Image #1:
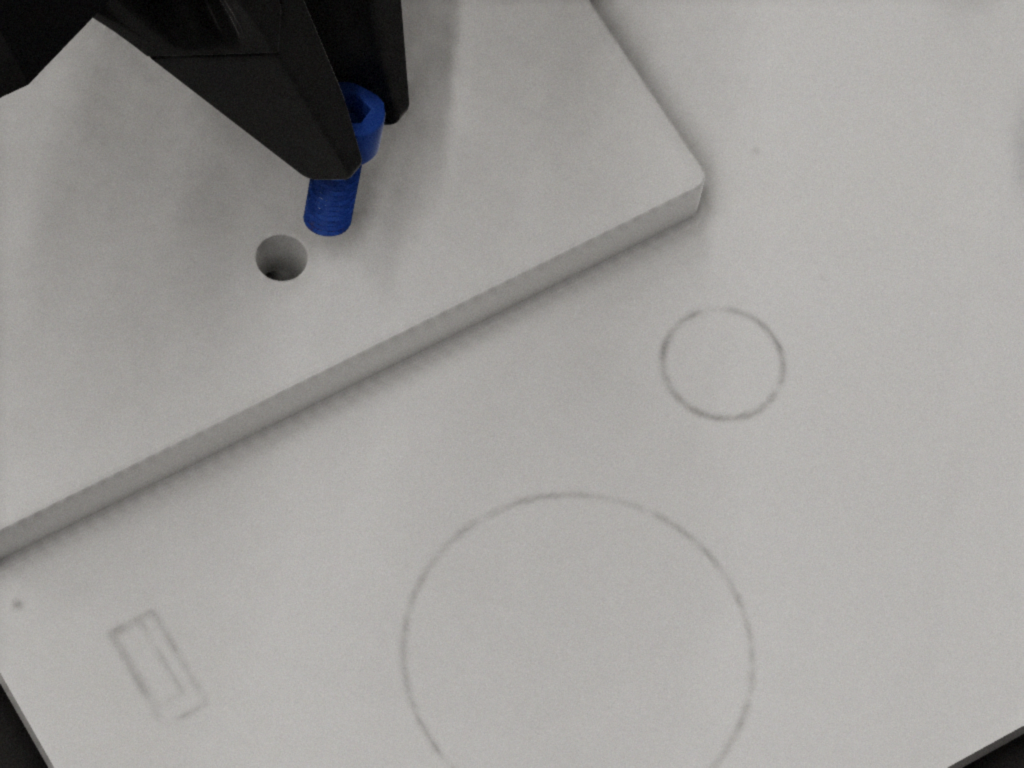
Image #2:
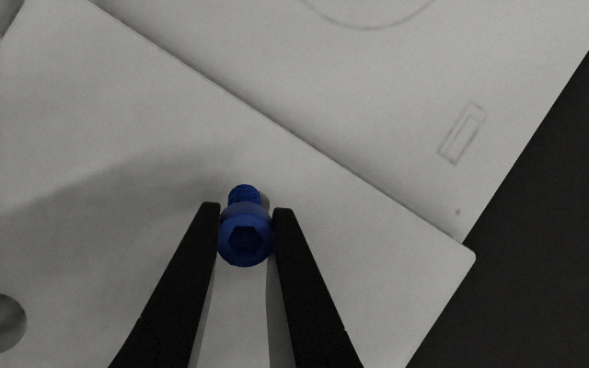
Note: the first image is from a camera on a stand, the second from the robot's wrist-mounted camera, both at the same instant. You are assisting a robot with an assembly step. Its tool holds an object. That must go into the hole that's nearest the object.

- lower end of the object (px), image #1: (327, 220)
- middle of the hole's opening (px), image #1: (281, 257)
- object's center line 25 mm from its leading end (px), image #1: (345, 122)
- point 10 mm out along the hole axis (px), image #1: (283, 231)
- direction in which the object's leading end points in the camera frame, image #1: [-0.16, 0.64, 0.75]
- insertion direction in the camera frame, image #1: [-0.08, 0.43, 0.90]
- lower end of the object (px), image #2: (244, 198)
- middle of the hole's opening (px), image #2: (253, 207)
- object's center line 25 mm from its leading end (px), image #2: (244, 234)
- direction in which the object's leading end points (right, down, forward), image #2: [-0.07, -0.30, 0.95]
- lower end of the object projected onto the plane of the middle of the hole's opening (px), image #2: (234, 188)
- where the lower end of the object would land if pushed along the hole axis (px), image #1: (324, 246)
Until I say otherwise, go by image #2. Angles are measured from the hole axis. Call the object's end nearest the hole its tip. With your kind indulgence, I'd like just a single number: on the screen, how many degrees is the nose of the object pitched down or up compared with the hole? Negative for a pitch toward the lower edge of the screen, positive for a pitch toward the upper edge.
+2°
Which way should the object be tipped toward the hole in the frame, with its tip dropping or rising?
dropping
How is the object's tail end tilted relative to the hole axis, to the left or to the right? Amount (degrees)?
left, 15°
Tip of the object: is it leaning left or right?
Right.
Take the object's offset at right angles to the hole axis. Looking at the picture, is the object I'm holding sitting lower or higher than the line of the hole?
higher
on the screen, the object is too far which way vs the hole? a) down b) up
b
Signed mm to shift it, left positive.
-5.4 mm
